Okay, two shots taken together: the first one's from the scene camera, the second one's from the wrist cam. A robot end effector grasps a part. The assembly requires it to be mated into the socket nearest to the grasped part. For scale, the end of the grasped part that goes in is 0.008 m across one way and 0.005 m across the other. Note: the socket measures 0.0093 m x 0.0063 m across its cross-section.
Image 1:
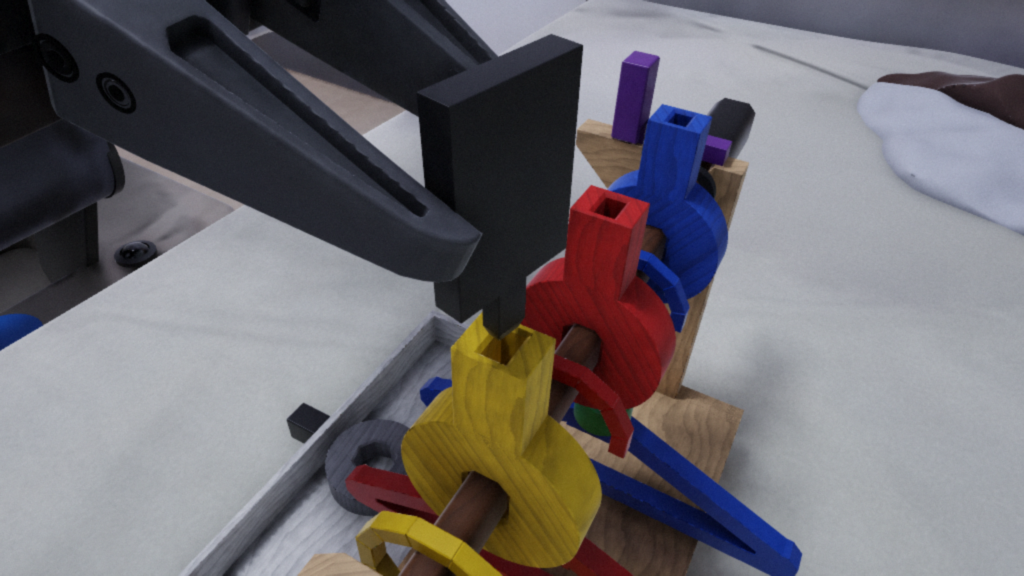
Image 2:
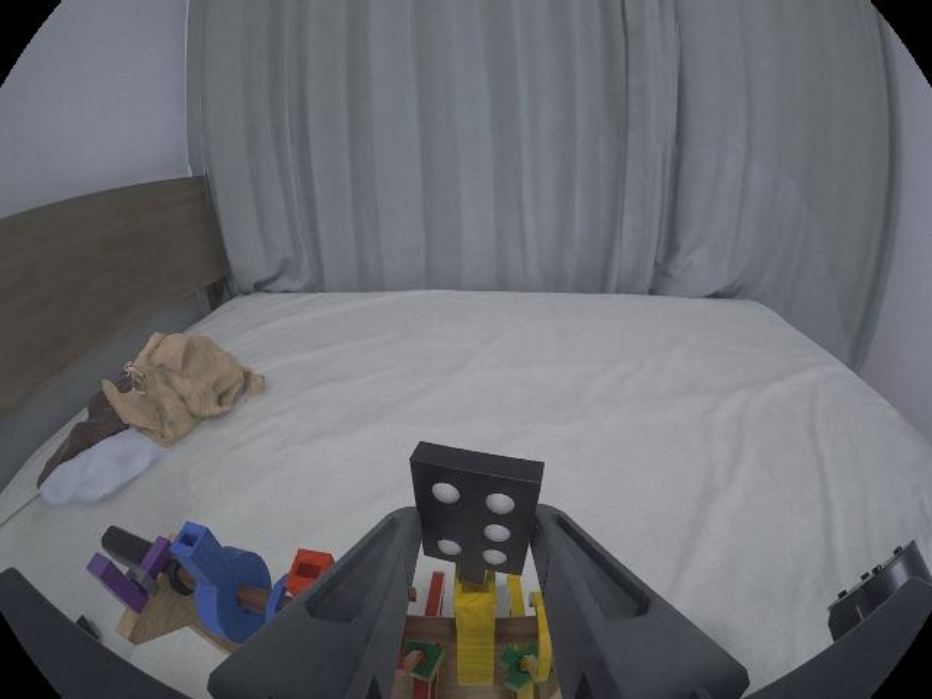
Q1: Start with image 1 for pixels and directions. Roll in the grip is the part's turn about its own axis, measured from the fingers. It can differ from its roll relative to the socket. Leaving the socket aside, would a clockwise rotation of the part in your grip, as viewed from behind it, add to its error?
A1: Yes
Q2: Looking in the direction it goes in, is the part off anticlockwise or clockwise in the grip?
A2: clockwise
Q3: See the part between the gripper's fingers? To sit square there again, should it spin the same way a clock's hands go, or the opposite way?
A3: It should spin the opposite way to a clock's hands, by 15°.
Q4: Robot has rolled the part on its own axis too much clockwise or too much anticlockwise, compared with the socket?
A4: clockwise
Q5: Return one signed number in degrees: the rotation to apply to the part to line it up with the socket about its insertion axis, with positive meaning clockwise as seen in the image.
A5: -14
